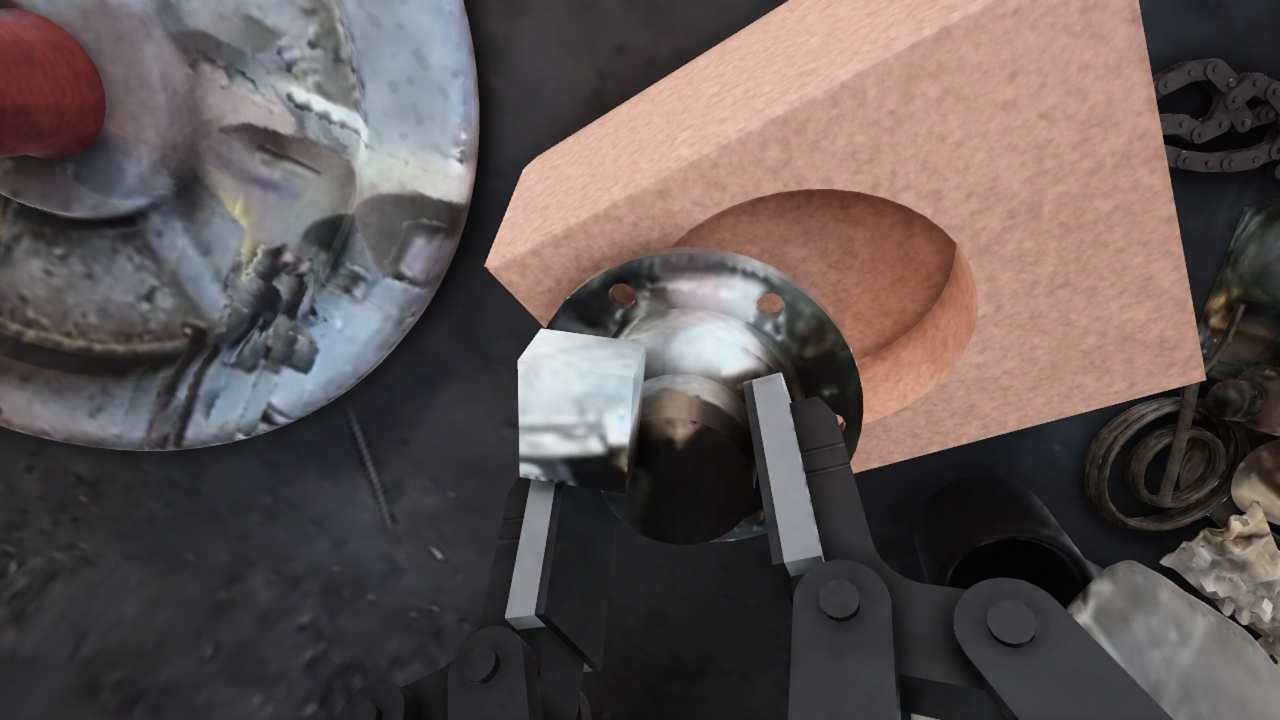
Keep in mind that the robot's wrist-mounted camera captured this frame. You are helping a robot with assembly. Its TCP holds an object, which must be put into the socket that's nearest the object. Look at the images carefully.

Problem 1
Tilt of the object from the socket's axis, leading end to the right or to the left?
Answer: right

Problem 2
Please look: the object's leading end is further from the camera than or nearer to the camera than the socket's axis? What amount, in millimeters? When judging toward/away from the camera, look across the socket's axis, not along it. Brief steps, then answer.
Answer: Leading end at (692, 402), socket at (801, 331)
Gap along the axis ≈ 18.7 mm
Pushed straight in, it lands at (696, 341)
Its miss has a component of 8.8 px further from the camera
Scale that way ≈ 3.14 px/mm
Offset = 8.8 / 3.14 = 2.8 mm
=> further, 2.8 mm

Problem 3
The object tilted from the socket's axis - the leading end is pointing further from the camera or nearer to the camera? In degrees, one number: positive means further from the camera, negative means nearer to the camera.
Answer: 19

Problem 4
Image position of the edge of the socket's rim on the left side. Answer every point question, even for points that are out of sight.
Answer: (639, 334)

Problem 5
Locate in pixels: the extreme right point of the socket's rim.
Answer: (974, 328)

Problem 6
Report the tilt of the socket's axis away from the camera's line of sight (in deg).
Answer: 44°

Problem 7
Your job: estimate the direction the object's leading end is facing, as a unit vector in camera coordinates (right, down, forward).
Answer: [0.17, -0.45, 0.88]

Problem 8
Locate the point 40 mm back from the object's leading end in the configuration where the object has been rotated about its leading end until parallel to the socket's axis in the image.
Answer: (681, 573)

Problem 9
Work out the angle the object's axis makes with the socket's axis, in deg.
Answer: 19°
